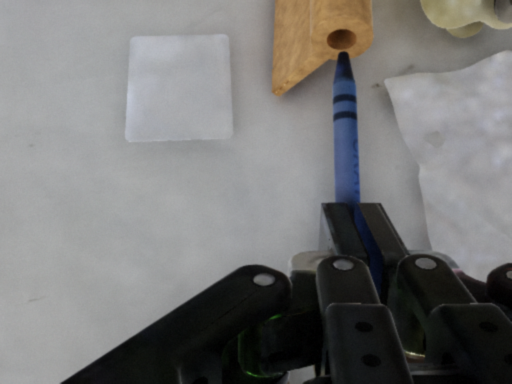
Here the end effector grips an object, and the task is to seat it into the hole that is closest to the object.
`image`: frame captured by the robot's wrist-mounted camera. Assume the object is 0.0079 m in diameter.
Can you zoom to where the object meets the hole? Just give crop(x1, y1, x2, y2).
crop(260, 0, 390, 130)
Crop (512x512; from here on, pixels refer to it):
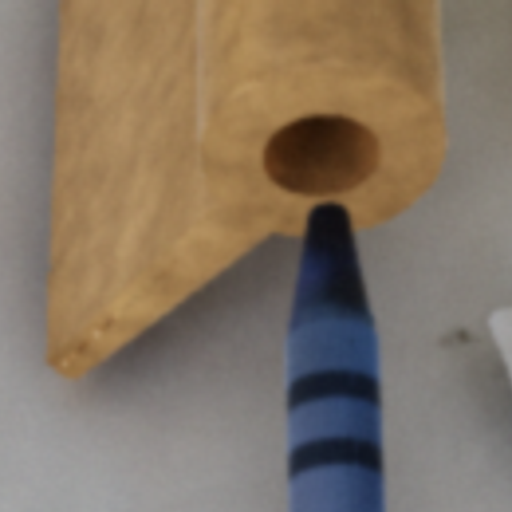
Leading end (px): [328, 210]
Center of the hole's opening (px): [321, 156]
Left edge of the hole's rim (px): [262, 160]
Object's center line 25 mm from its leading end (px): [336, 478]
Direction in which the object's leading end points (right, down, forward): [0.02, -0.96, 0.29]
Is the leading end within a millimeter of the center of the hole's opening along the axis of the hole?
No
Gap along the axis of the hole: 6 mm
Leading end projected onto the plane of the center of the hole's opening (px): [326, 153]
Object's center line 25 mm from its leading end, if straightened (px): [334, 451]
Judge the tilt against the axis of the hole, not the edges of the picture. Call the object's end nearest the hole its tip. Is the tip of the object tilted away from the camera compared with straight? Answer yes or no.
no
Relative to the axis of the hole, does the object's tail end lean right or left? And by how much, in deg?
0 degrees
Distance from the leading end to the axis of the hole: 1 mm
